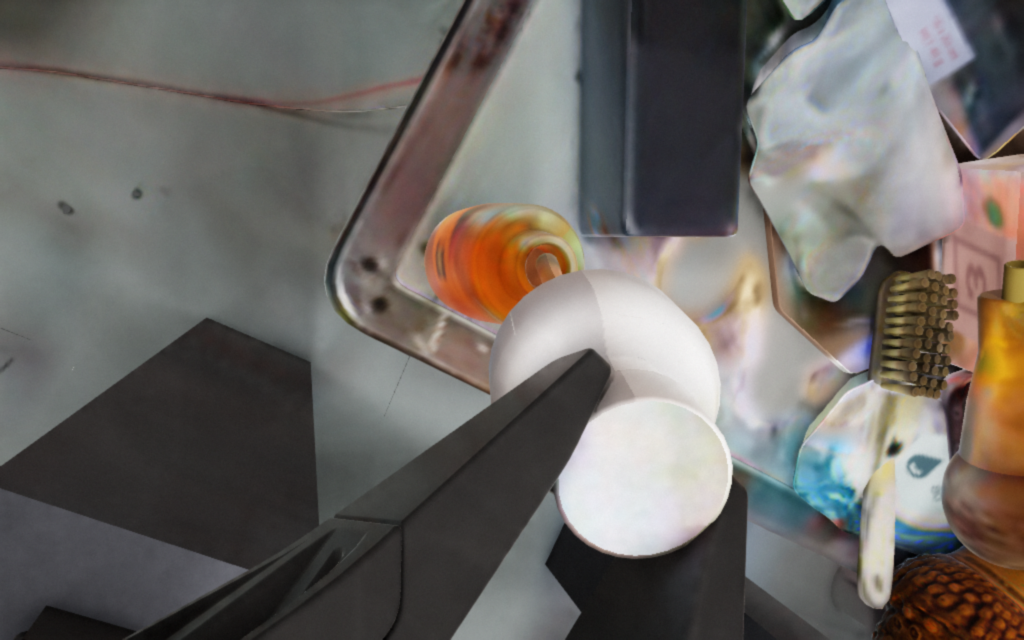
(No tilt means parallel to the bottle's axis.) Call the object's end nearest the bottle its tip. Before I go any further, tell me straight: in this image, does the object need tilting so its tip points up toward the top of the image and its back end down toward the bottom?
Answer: No
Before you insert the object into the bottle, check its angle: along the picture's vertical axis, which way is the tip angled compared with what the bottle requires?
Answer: Up
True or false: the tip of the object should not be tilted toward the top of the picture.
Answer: True
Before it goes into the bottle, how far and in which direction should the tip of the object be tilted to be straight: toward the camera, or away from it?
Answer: 13° toward the camera
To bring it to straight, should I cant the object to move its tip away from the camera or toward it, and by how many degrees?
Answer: Tip toward the camera, 13°
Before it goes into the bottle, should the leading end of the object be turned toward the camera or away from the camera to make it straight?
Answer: toward
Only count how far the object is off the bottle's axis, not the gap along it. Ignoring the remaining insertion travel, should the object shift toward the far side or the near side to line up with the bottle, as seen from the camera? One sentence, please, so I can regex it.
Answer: It should shift toward the far side.
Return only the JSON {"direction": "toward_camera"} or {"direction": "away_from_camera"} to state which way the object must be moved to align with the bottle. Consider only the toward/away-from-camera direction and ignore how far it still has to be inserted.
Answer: {"direction": "away_from_camera"}
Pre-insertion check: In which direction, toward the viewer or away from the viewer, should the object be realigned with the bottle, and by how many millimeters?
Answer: Away from the viewer, 3 mm
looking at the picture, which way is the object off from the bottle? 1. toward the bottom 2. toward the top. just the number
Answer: 2
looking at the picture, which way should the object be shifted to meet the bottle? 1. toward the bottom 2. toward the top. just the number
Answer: 1
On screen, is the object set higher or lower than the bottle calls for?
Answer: higher
